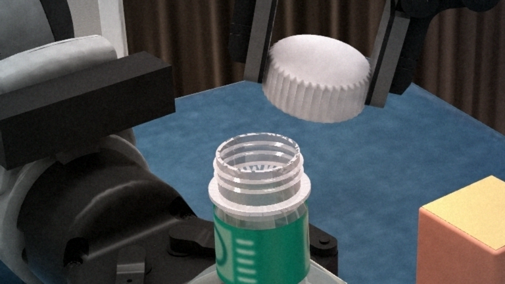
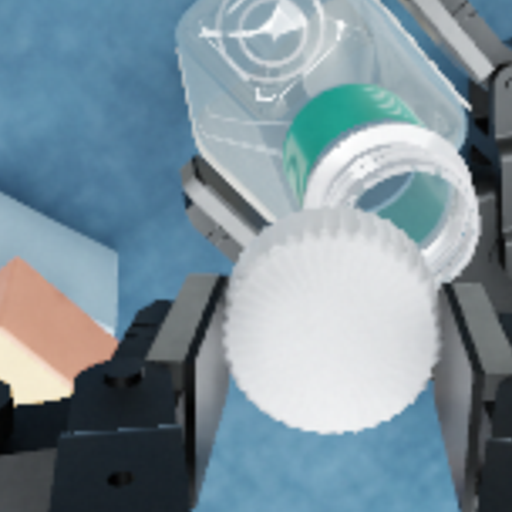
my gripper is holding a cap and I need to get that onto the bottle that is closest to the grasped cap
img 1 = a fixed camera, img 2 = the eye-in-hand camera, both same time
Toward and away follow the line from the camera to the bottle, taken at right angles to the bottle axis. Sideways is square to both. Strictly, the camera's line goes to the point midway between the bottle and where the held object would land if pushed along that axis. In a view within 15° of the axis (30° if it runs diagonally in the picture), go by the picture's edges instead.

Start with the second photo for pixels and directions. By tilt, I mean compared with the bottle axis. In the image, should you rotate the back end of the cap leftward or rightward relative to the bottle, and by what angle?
Rightward, 8°
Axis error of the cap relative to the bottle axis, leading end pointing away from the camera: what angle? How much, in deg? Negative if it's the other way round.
+11
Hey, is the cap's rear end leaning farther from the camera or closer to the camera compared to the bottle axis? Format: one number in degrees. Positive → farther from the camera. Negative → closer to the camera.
-11
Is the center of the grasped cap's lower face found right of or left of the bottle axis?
Left
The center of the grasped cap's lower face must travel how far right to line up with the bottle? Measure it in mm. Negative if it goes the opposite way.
+19
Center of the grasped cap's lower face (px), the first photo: (313, 93)
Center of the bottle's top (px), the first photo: (257, 151)
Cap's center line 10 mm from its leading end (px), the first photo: (318, 69)
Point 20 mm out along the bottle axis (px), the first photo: (255, 101)
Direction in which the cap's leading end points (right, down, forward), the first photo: [-0.16, 0.81, 0.56]
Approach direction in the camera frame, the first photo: [0.04, 0.88, 0.46]
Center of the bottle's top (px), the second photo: (408, 234)
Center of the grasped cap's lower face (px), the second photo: (331, 303)
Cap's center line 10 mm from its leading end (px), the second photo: (331, 327)
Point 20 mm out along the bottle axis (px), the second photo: (438, 280)
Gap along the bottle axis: 22 mm
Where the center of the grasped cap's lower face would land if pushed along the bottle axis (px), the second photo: (309, 248)
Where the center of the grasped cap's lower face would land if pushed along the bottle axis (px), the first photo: (314, 149)
